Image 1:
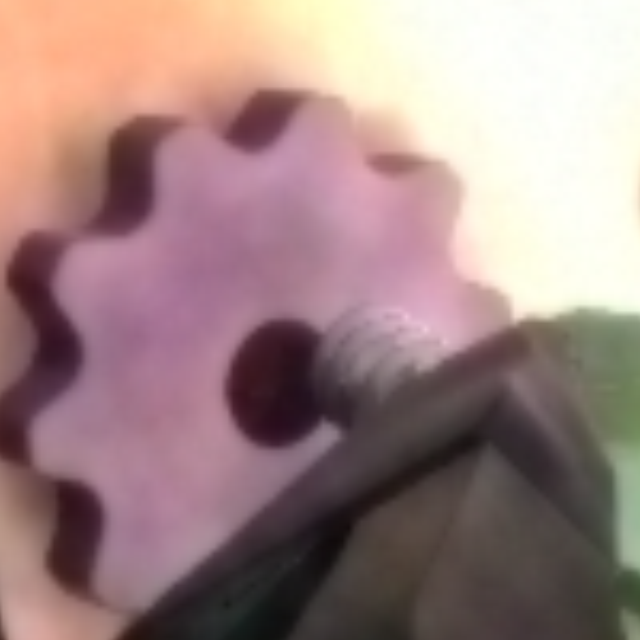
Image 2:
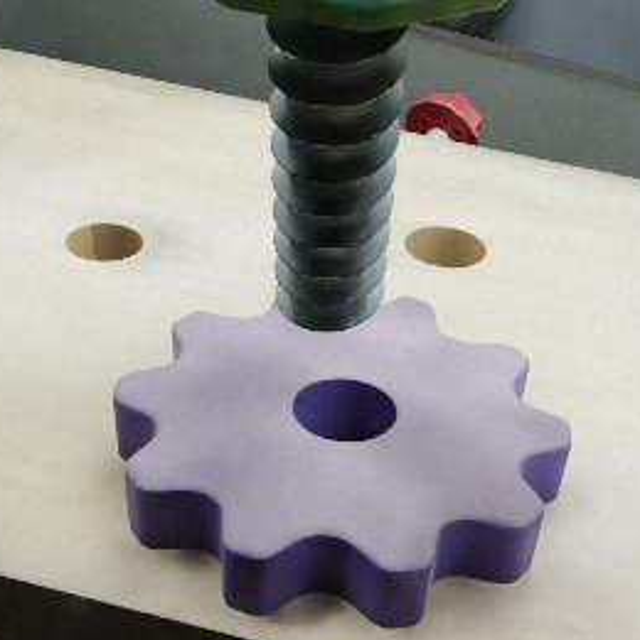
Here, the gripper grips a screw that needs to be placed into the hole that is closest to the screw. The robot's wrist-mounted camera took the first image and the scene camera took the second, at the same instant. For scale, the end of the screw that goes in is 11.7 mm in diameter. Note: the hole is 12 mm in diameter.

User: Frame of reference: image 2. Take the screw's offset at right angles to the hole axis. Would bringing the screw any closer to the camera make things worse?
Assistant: No
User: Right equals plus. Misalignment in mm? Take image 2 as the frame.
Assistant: -3 mm
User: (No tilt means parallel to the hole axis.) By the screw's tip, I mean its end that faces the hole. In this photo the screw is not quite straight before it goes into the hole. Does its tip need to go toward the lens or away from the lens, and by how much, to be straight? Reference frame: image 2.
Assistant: Toward the lens, 17°
